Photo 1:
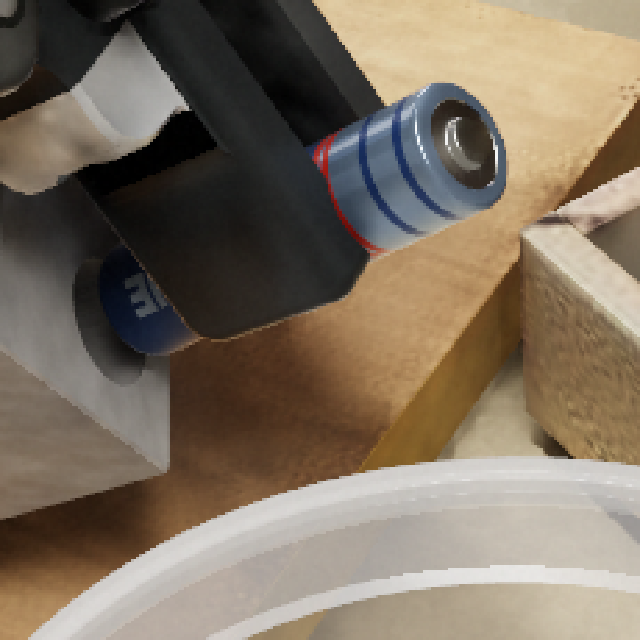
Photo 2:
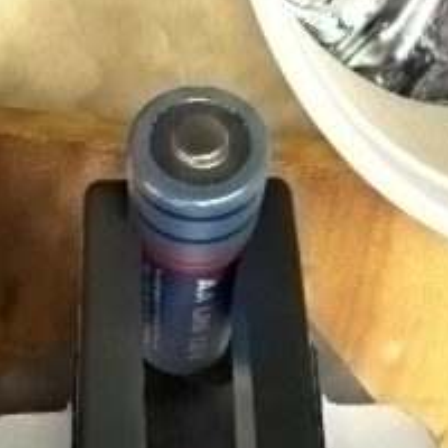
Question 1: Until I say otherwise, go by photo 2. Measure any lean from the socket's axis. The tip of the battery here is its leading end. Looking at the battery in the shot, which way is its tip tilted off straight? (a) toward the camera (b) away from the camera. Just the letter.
b
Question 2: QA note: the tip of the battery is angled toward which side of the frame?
Left
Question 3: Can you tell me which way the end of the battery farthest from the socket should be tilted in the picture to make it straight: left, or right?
Left
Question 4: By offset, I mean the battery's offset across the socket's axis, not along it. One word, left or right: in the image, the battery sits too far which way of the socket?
left
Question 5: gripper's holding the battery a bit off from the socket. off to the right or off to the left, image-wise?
to the left
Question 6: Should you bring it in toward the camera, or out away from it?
In toward the camera
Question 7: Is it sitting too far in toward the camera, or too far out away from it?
Too far out away from it
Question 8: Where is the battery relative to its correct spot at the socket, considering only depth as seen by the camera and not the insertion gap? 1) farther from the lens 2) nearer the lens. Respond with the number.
1
